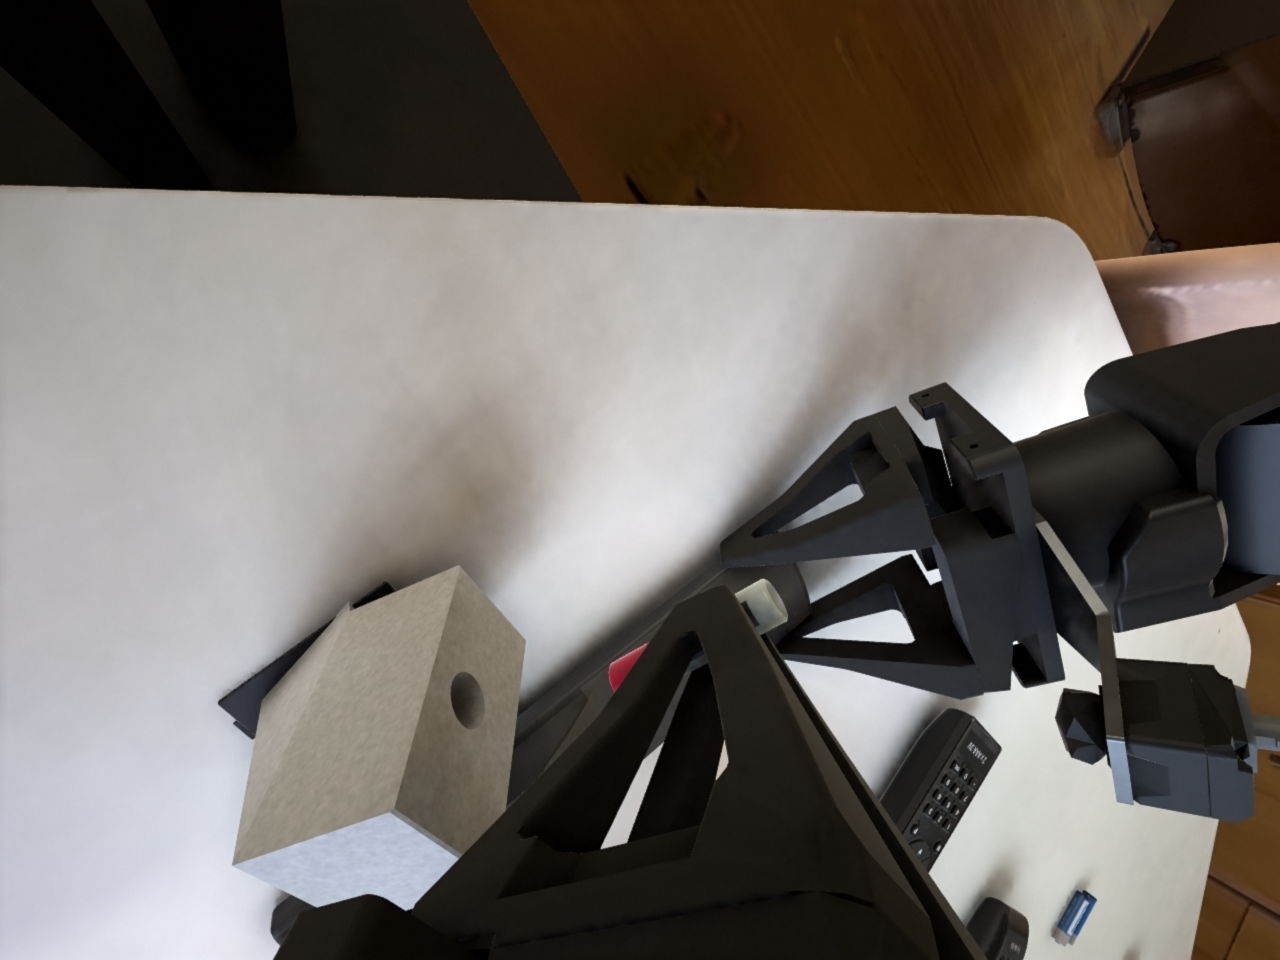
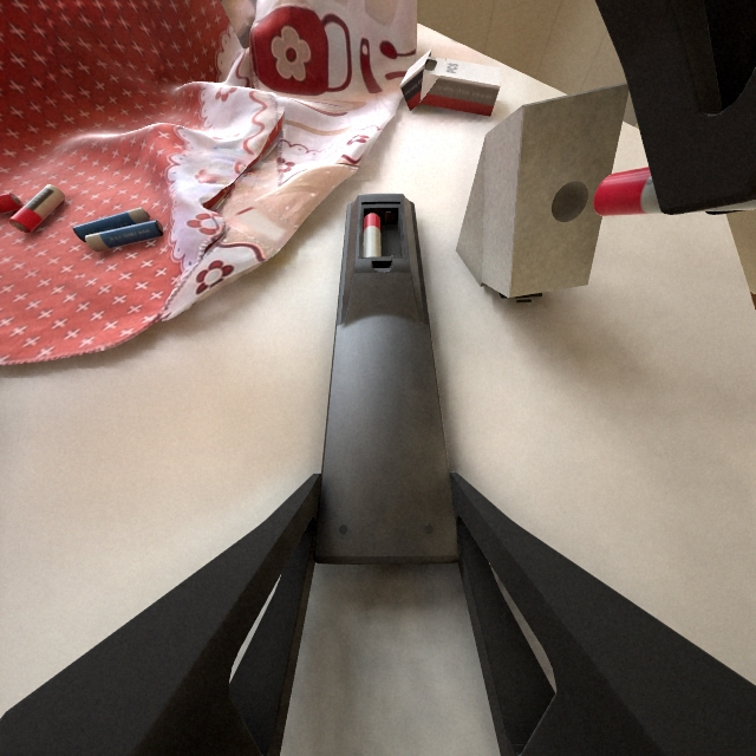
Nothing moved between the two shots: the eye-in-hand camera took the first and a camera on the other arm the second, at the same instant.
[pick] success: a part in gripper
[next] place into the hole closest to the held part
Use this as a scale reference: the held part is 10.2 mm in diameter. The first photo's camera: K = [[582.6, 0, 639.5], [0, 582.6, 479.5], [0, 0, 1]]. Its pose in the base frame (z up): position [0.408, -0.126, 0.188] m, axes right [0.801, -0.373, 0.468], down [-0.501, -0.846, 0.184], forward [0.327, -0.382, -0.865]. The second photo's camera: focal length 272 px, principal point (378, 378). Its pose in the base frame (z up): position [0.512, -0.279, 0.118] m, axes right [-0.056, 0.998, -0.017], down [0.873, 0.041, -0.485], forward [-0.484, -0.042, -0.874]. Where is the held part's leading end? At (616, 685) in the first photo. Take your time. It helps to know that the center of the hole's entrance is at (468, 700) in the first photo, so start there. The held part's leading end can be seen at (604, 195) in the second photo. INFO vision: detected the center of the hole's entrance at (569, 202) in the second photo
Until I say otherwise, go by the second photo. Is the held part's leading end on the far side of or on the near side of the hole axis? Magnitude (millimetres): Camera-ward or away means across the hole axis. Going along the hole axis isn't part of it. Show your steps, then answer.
The second photo: leading end at (604, 195), hole at (569, 202)
The first photo: leading end at (616, 685), hole at (468, 700)
Let g be the gap along the axis, d the offset away from the second photo's camera, and s the offset downward in the second photo
s ≈ -0.9 mm
In the second photo it looks 8.4 mm out along the axis: 0.51 g + 0.86 d + 0.01 s = 8.4
In the first photo it looks 33.1 mm out along the axis: 0.84 g - 0.36 d + 0.4 s = 33.1
Solving: g = 35.1 mm, d = -11.0 mm
Answer: near side, 11.0 mm
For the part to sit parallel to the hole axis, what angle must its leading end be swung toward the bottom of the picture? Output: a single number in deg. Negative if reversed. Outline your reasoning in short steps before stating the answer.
Leading end at (604, 195)
10 mm back along its center line: (640, 191)
If it were straight, that would be at (633, 192)
The difference has a component of 0.4 px toward the top of the picture
At about 4.93 px/mm, that's 0.4 / 4.93 = 0.1 mm
Its rear end leans asin(0.1 / 10) = 1° that way, so its leading end points toward the bottom of the picture
Answer: -1
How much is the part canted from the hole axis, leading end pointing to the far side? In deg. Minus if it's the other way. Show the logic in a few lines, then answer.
Leading end at (604, 195)
10 mm back along its center line: (640, 191)
If it were straight, that would be at (633, 192)
The difference has a component of 8.0 px to the far side
At about 4.04 px/mm, that's 8.0 / 4.04 = 2.0 mm
Its rear end leans asin(2.0 / 10) = 12° that way, so its leading end points to the near side
Answer: -12
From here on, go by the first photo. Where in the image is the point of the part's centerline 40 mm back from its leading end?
(759, 607)
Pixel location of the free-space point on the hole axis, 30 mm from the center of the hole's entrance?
(576, 659)
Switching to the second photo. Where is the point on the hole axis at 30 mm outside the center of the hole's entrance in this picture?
(629, 196)
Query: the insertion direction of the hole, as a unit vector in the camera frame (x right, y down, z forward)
[0.00, -0.50, 0.86]
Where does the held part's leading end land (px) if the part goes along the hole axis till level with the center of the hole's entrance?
(541, 202)
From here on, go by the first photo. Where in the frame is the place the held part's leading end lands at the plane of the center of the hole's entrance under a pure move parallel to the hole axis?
(492, 730)
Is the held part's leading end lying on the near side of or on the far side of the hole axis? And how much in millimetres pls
far side, 7.1 mm
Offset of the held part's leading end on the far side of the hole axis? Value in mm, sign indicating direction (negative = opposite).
7.1
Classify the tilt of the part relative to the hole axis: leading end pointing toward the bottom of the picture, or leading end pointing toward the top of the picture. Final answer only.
down
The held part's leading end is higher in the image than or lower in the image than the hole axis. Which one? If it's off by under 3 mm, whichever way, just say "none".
lower
